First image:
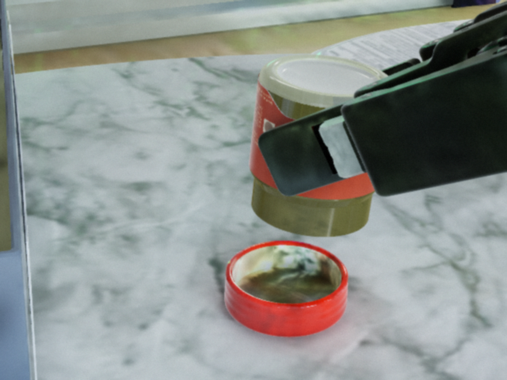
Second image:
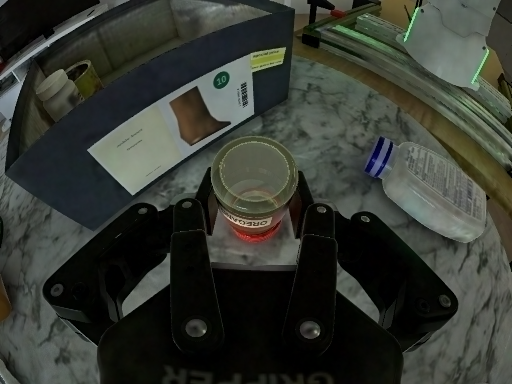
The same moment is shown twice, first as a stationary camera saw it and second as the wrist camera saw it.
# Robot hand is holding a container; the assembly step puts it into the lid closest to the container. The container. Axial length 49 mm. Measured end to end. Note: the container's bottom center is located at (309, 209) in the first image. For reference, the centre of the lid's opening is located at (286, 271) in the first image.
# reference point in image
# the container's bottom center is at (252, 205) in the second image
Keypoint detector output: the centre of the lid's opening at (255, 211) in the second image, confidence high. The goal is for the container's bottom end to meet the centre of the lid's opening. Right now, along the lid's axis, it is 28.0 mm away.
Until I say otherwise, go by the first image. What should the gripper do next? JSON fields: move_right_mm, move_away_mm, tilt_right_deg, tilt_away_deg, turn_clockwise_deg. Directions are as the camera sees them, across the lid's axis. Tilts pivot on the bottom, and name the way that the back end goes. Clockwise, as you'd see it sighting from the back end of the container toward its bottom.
{"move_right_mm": -6.9, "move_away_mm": 3.7, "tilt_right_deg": -4, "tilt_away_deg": -3, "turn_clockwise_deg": 0}
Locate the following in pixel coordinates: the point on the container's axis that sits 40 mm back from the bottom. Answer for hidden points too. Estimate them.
(325, 99)
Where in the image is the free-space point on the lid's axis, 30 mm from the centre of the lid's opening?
(290, 197)
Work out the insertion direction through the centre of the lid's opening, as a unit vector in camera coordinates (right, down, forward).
[-0.02, 0.88, 0.47]
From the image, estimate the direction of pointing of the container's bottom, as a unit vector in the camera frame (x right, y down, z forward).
[-0.10, 0.90, 0.43]
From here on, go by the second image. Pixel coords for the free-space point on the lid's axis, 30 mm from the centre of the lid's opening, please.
(253, 194)
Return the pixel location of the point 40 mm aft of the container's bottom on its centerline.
(254, 177)
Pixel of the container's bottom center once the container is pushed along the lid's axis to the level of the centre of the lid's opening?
(254, 220)
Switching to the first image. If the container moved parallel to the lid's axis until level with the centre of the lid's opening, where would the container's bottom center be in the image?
(305, 278)
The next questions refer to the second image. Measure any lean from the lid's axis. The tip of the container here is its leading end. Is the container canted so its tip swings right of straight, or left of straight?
Left
